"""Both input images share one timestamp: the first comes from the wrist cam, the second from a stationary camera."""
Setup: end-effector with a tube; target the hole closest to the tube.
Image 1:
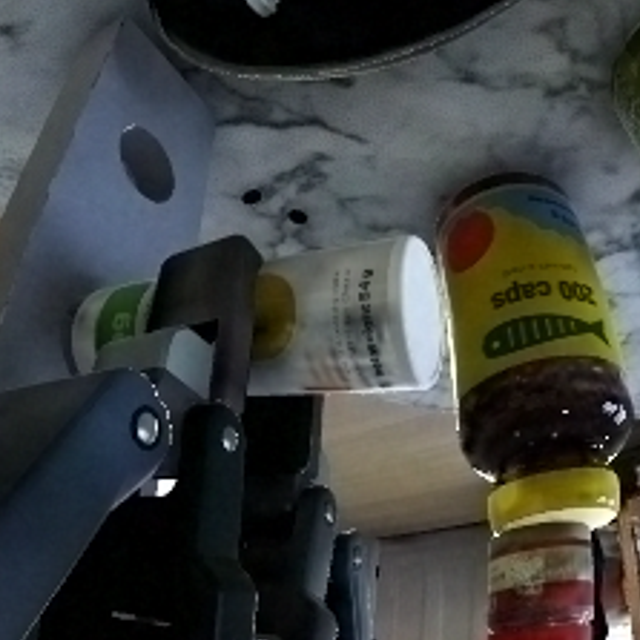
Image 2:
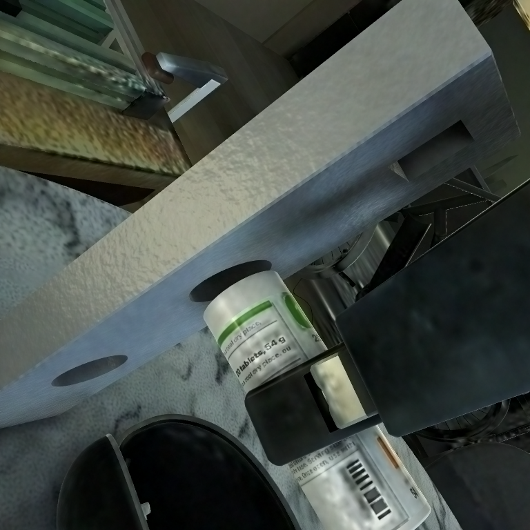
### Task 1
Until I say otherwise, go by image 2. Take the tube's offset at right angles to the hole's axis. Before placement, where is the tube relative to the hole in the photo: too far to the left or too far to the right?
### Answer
It's too far to the right.
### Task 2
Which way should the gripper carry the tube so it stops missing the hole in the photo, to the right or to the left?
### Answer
It should carry it to the left.
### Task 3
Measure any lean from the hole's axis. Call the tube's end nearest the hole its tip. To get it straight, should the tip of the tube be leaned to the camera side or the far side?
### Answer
Lean it 4.7° to the camera side.
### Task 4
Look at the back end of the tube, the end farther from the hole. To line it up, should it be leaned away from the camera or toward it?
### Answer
Away
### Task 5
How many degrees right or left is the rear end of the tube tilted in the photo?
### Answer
7.9° right.
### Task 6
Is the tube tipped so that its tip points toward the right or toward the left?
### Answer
Its tip points toward the left.
